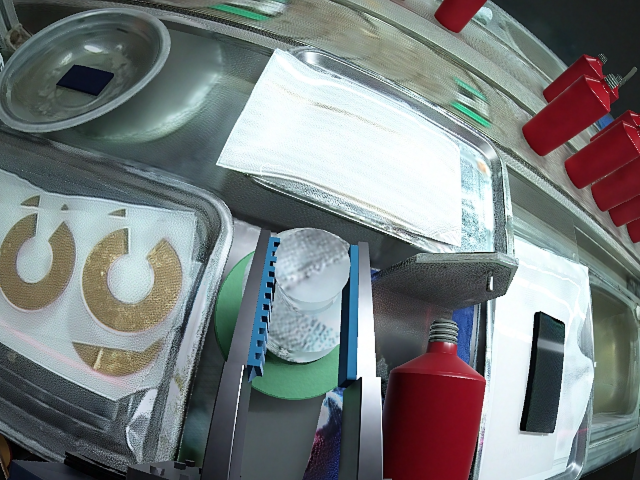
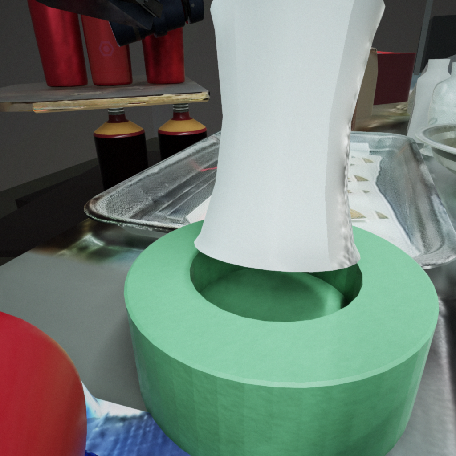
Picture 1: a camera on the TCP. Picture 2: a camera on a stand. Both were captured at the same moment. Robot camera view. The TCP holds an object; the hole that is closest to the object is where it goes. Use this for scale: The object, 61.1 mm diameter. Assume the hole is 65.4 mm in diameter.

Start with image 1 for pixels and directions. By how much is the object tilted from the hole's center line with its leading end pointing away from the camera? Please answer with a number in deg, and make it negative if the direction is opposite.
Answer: 11

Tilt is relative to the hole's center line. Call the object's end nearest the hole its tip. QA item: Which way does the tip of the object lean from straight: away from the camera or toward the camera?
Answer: The tip leans 11° away from the camera.

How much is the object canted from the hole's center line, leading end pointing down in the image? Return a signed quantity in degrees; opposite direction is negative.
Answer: 8
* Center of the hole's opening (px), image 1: [297, 318]
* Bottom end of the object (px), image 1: [300, 316]
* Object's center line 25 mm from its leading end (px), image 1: [302, 310]
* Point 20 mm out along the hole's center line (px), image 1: [305, 315]
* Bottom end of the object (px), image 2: [275, 245]
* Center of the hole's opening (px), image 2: [273, 266]
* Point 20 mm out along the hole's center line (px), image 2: [275, 219]
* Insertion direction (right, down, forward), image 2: [0.02, 0.91, 0.42]
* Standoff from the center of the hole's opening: 9 mm
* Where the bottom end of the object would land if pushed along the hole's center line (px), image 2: [274, 266]
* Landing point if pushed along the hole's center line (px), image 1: [296, 318]

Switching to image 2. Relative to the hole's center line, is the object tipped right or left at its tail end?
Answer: Right

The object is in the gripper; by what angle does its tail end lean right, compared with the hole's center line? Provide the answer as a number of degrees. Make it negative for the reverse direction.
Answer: 2
